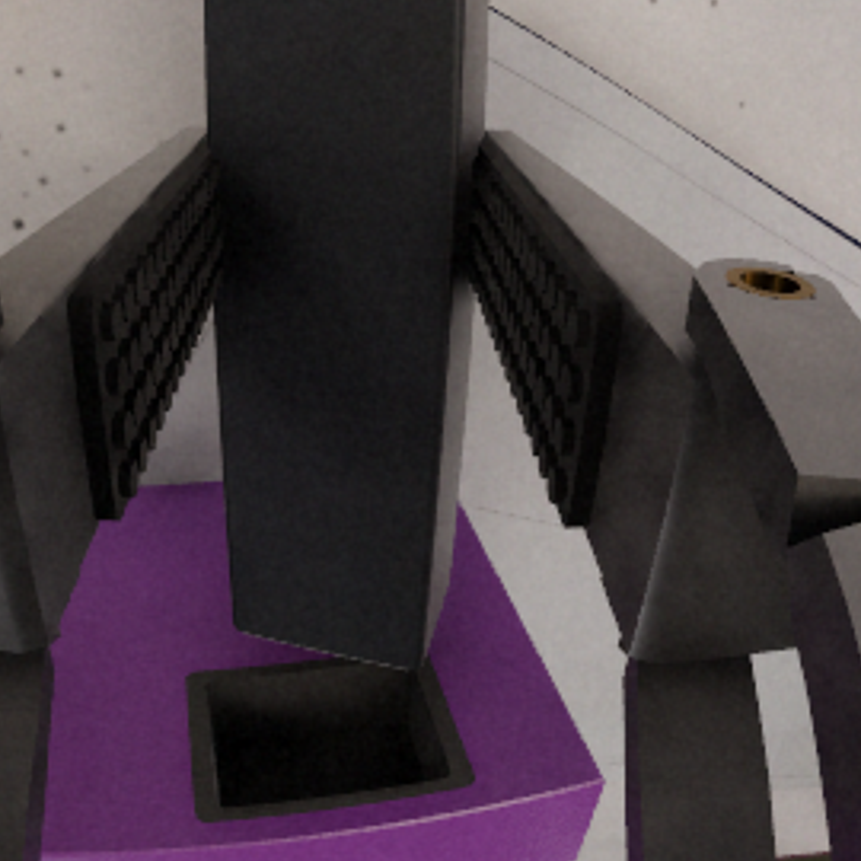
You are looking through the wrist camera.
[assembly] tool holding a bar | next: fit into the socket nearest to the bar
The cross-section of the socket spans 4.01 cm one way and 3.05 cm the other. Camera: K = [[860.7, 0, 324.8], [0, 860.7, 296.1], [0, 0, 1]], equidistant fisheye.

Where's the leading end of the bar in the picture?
(344,610)

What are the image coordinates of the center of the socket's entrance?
(322,729)

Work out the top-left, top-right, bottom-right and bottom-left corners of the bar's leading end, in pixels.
(280,553), (449,586), (420,675), (231,632)

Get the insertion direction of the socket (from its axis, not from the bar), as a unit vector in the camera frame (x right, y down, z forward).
[0.00, 0.93, 0.37]

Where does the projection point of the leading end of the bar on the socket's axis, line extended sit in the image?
(321,683)

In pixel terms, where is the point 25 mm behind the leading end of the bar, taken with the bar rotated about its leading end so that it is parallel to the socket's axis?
(345,502)

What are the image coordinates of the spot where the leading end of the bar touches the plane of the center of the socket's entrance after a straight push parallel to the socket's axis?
(343,656)

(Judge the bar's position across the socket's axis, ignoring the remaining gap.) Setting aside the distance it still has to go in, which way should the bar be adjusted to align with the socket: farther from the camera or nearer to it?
Nearer

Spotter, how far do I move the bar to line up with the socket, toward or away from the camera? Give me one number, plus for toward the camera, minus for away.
+18.9 mm

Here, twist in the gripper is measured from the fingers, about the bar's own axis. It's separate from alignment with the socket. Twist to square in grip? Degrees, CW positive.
-16°

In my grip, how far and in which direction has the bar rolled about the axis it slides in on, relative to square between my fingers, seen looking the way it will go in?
16° clockwise

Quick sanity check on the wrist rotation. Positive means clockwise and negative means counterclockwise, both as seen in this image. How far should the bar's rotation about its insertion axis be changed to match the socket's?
-28°

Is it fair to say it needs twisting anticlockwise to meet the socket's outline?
Yes

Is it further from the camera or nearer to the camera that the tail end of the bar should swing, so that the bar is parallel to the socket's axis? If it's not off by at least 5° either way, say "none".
none

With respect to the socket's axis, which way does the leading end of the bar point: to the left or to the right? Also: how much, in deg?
0°
